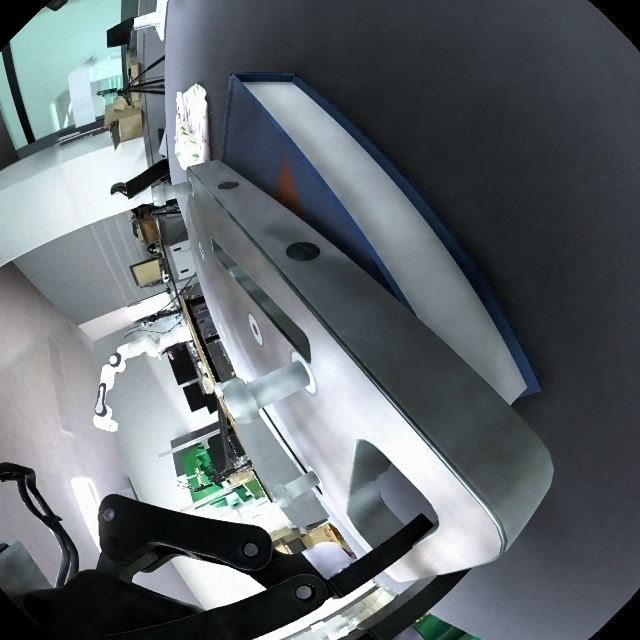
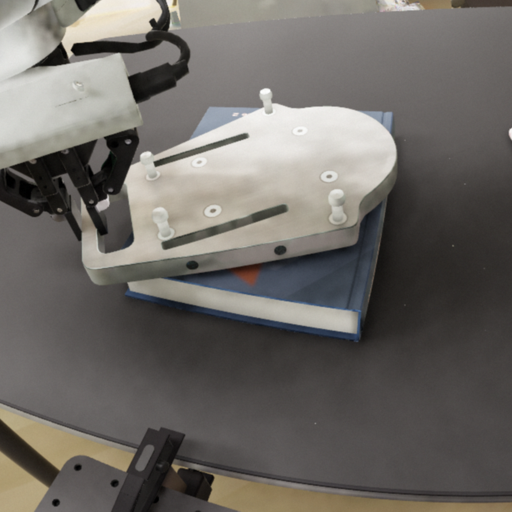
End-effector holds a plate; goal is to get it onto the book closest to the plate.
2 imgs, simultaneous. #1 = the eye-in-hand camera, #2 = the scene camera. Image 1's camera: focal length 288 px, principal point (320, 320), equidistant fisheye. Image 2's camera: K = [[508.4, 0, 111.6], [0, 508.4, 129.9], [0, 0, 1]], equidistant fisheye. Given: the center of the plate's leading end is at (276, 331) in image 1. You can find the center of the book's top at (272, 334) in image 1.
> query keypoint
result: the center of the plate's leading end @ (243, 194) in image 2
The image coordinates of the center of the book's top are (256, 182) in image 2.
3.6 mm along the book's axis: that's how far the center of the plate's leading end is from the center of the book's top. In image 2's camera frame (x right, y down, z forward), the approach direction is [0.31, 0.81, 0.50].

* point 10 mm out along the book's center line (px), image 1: (258, 339)
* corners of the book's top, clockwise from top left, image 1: (238, 85), (489, 466), (298, 453), (223, 300)
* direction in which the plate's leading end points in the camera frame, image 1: [0.83, -0.35, 0.42]
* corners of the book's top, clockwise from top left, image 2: (208, 106), (371, 110), (330, 305), (109, 265)
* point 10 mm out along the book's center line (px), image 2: (255, 173)
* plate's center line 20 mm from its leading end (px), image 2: (239, 177)
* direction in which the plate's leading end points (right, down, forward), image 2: [0.31, 0.81, 0.49]
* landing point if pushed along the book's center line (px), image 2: (243, 197)
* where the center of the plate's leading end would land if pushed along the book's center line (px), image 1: (281, 329)

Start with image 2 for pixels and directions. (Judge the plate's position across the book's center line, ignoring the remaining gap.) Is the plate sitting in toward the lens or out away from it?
in

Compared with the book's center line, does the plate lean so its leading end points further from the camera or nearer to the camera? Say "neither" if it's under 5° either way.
neither

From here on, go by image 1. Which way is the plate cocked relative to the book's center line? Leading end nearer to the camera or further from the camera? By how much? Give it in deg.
1° nearer
